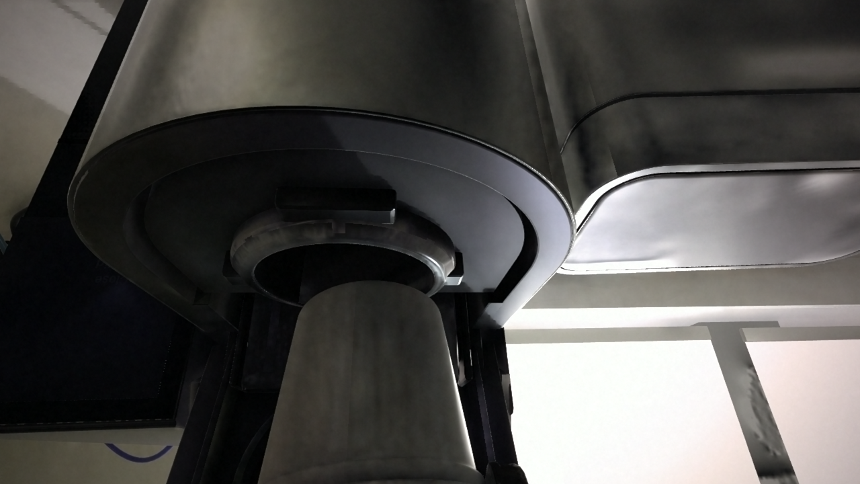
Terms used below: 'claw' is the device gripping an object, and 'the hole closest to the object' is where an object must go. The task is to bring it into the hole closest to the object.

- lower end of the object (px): [370, 322]
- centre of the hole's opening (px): [347, 282]
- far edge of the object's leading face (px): [368, 357]
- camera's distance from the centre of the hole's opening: 11.2 cm
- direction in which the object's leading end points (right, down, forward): [-0.10, -0.72, 0.69]
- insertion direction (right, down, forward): [-0.04, -0.89, 0.45]
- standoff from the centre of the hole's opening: 9.7 mm
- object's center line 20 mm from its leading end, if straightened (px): [369, 403]

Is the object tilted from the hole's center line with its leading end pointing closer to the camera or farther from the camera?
farther

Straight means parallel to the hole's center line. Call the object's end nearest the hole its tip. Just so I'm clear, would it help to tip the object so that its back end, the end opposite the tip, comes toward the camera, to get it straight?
No

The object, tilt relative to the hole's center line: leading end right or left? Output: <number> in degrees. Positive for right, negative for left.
-1

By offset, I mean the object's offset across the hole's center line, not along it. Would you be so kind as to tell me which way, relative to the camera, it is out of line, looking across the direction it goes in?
Away from the camera

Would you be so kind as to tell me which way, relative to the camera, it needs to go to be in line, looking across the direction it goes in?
Toward the camera
